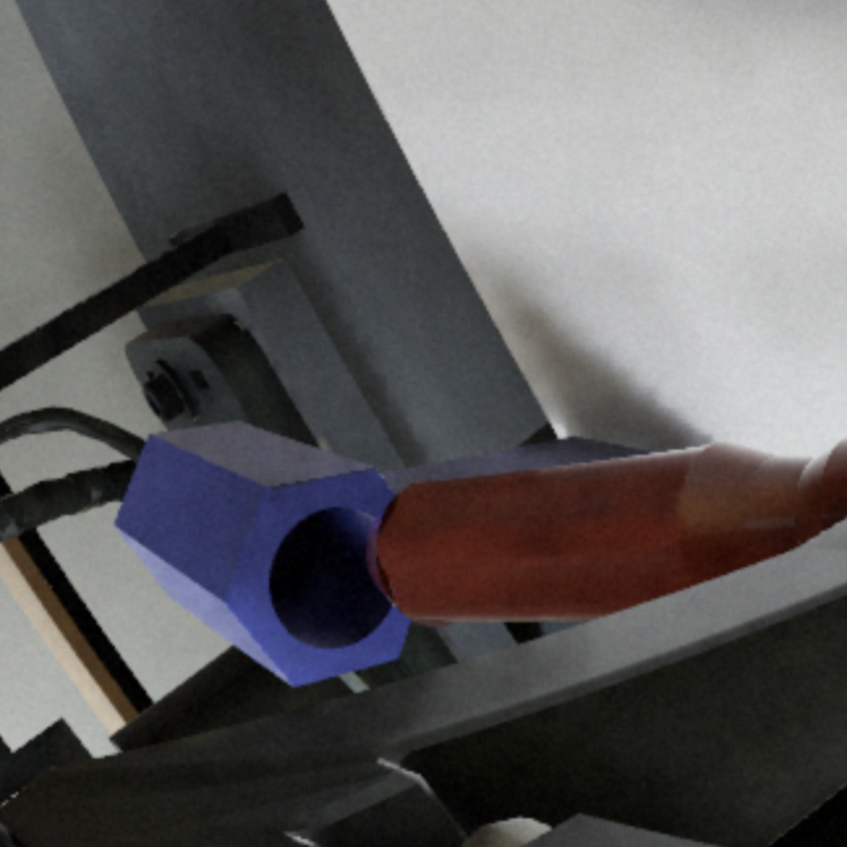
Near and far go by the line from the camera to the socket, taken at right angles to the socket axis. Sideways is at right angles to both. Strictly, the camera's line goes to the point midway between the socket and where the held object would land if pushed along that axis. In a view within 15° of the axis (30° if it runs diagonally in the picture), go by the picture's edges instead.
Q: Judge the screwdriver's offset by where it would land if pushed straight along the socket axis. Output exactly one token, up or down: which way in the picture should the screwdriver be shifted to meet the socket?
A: down
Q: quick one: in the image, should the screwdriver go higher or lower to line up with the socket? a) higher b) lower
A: b
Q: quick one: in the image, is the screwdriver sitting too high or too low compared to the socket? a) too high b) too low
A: a
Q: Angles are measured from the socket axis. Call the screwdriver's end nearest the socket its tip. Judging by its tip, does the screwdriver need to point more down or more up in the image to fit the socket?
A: up
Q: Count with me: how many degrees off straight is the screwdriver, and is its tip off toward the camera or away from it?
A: 2 degrees, toward the camera.
